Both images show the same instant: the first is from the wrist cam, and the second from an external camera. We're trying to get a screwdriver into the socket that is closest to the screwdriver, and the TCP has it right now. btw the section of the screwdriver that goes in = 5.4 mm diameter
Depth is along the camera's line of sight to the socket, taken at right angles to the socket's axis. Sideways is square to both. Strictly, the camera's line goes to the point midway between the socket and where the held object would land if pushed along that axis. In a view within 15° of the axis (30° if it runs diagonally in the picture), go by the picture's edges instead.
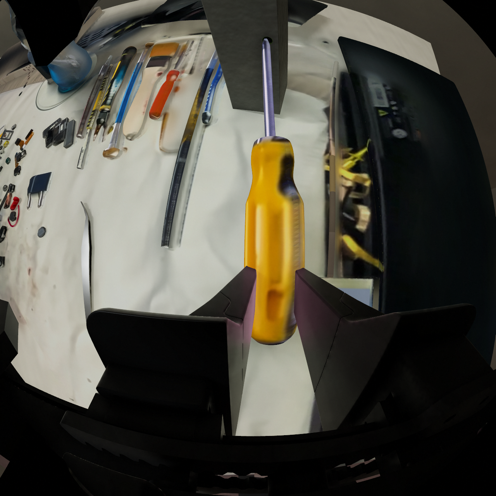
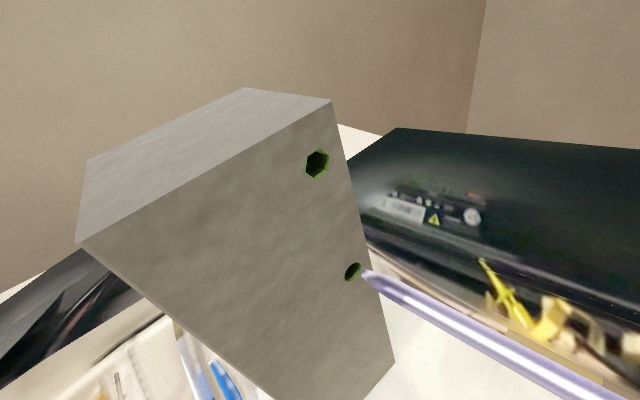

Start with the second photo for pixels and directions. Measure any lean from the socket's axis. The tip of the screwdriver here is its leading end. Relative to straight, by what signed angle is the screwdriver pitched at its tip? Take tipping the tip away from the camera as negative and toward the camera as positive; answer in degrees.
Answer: +11°

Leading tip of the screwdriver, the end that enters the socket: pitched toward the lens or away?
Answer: Toward the lens

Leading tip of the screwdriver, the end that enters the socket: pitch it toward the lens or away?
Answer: Away

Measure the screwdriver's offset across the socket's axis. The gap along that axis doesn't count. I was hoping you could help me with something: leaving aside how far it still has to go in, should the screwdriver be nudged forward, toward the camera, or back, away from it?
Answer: back

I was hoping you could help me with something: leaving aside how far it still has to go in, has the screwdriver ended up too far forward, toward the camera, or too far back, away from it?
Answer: forward

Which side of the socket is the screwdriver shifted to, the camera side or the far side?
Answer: The camera side, 4 mm.

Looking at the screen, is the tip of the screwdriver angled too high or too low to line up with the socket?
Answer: Too low

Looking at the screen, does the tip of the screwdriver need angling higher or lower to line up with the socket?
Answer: Higher

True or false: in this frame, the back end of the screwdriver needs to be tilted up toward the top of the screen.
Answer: False

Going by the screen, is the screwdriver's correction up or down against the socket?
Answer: The correction is down on the screen.
